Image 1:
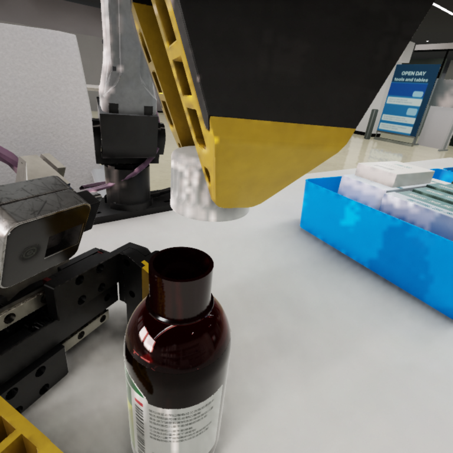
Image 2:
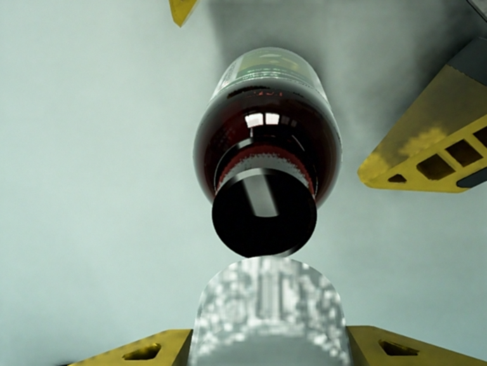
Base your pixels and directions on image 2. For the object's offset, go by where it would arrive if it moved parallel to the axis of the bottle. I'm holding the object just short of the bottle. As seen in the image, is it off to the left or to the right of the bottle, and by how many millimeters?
To the right, 2.0 mm

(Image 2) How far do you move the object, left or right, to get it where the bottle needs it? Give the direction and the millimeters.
2.0 mm left

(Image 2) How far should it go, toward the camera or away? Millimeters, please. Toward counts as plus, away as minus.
+10.4 mm

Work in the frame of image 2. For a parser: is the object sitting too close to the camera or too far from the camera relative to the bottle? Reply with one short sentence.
It is too far from the camera.

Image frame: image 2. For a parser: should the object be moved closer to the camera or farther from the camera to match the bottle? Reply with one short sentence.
It should be moved closer to the camera.
